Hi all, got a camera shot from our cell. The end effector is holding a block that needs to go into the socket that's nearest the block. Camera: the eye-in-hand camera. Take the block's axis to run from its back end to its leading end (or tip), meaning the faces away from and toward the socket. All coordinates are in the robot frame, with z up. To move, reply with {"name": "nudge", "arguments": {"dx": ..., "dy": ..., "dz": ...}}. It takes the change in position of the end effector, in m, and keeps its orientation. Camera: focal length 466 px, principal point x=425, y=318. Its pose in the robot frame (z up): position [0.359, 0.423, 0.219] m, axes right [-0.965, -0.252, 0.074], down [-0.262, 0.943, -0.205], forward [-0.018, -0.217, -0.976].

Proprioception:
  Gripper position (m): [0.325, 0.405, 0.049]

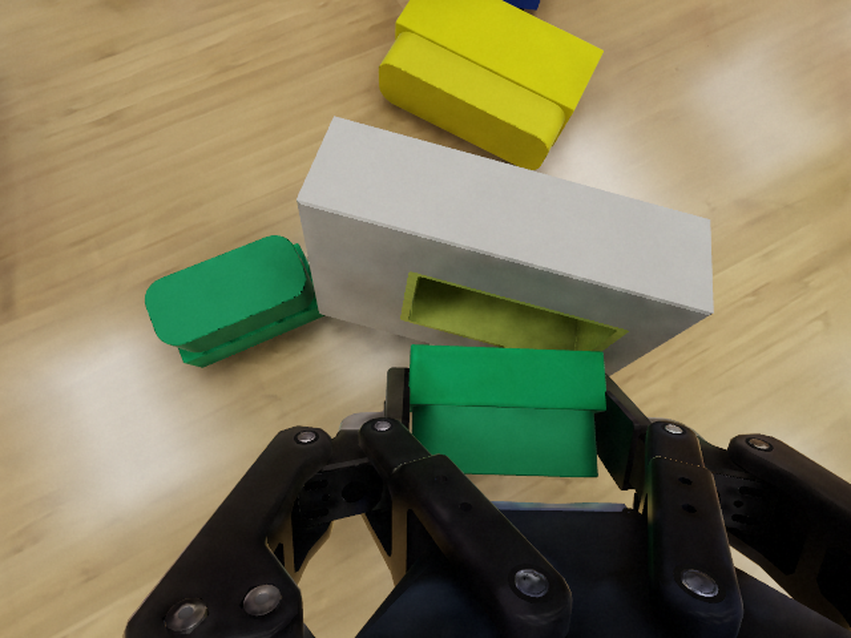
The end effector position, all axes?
[0.325, 0.405, 0.049]
